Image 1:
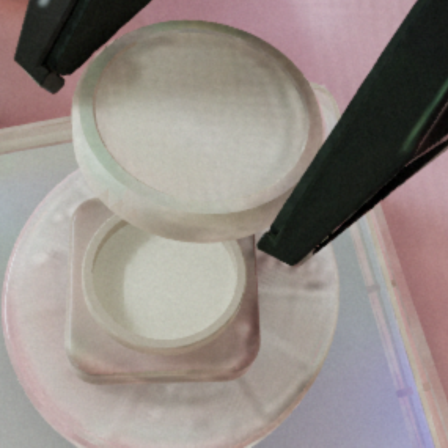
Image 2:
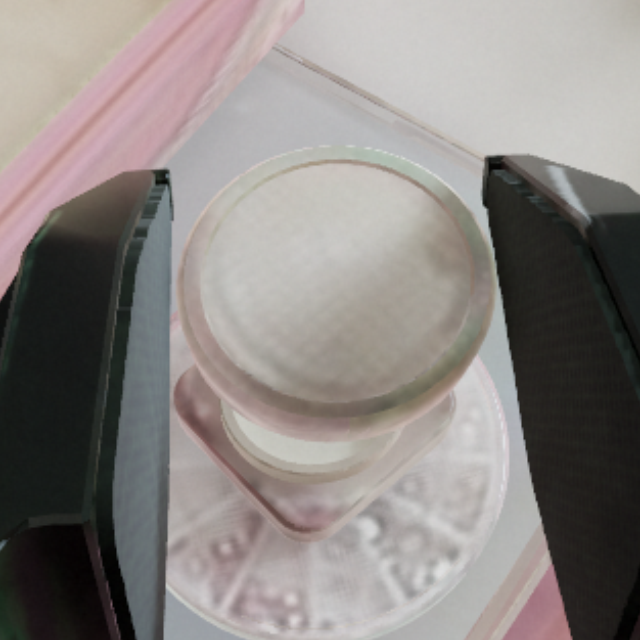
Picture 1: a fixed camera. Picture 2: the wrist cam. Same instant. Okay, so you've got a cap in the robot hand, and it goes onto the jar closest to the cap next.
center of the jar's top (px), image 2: (315, 385)
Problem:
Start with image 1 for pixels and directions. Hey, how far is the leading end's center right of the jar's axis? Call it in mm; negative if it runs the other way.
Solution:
3
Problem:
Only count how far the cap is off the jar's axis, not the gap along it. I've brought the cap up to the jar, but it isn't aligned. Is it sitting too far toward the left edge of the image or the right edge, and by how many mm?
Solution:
The right edge, 3 mm
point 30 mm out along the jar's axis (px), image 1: (169, 194)
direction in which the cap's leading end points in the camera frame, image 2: [-0.02, 0.48, 0.88]
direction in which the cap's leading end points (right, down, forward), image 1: [-0.22, 0.55, 0.80]
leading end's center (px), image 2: (335, 301)
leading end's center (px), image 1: (197, 137)
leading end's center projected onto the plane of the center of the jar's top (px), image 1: (186, 241)
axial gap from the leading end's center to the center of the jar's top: 36 mm
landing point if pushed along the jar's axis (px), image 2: (323, 427)
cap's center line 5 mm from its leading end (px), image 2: (338, 281)
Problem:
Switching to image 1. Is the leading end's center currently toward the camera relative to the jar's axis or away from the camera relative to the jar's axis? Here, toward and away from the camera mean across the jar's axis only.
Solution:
away
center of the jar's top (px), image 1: (164, 271)
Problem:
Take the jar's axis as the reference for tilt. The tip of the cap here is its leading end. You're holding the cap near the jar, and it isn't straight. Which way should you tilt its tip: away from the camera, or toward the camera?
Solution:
away
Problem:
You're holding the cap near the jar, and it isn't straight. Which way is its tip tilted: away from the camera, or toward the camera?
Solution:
toward
